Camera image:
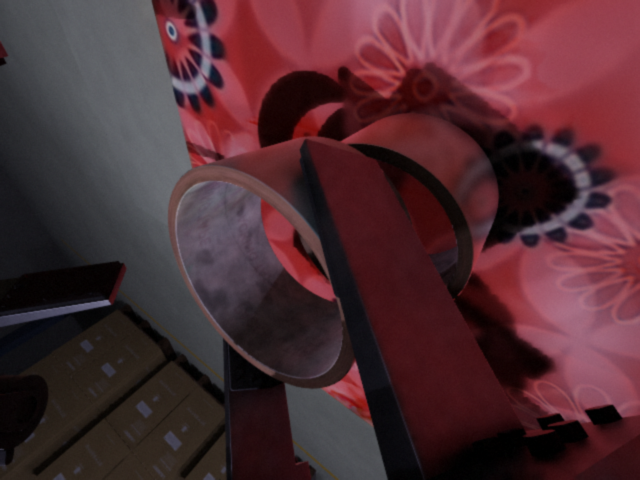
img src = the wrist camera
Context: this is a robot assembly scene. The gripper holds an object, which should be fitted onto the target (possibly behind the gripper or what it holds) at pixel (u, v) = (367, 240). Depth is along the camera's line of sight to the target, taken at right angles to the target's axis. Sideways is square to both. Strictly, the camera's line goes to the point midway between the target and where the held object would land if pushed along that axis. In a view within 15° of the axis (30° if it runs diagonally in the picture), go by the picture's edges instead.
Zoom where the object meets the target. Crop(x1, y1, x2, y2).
crop(210, 70, 570, 430)
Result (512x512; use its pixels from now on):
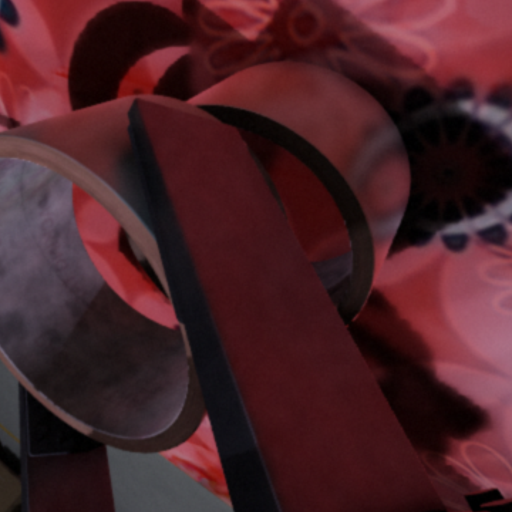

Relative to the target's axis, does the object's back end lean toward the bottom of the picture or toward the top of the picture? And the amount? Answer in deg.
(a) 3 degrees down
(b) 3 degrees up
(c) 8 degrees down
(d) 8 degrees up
b

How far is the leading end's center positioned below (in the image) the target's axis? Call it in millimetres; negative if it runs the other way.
-16.4

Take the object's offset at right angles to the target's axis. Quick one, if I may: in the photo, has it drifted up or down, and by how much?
Up, 16.4 mm

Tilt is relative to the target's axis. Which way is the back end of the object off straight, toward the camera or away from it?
Toward the camera, by 6°.

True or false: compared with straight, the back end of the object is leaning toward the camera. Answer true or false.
true

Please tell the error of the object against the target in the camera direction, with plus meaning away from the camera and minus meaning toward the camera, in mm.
+8.9 mm
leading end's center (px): (160, 233)
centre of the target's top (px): (224, 242)
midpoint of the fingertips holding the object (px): (102, 249)
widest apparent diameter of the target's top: 286 px
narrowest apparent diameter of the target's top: 212 px
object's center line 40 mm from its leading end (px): (73, 296)
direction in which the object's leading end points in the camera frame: [0.56, -0.42, 0.72]
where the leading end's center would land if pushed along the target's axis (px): (175, 219)
